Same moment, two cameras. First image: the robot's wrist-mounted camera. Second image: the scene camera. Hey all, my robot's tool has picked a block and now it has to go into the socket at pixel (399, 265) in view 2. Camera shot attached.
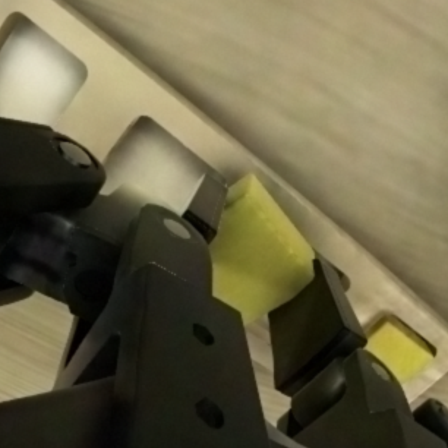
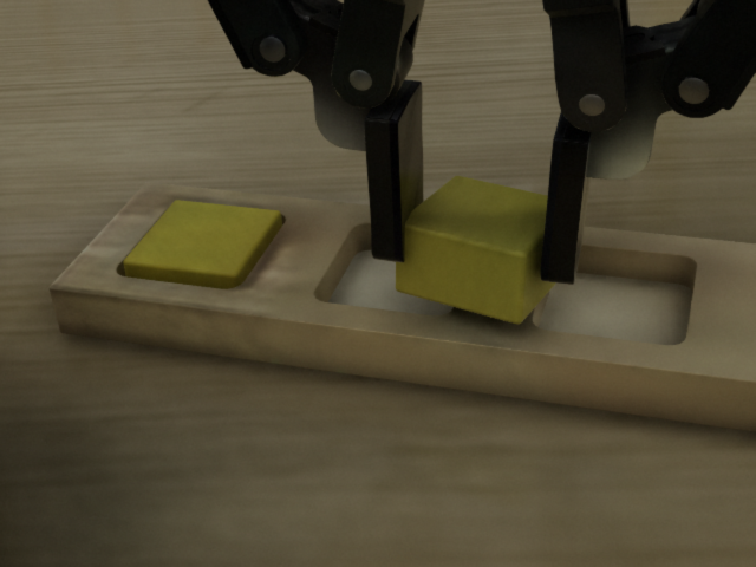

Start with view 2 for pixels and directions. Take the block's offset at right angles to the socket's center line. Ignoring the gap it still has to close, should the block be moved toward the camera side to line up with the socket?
No
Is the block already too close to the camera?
Yes
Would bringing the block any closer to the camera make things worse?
Yes
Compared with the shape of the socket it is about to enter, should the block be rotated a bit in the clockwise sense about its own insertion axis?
No
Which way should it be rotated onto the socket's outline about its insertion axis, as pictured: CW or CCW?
CCW
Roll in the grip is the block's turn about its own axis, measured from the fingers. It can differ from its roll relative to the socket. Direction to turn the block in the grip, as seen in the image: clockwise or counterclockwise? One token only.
counterclockwise
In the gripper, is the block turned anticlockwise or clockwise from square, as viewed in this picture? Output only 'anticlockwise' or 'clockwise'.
clockwise
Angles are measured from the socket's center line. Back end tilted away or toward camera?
away
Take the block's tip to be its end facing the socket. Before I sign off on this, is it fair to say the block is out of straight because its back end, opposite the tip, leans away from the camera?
Yes
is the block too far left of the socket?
no
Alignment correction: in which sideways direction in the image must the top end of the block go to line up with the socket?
Left
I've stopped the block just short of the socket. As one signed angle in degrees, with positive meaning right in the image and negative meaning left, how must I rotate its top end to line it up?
-4°
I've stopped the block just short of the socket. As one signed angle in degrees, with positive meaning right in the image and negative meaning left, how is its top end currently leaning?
4°
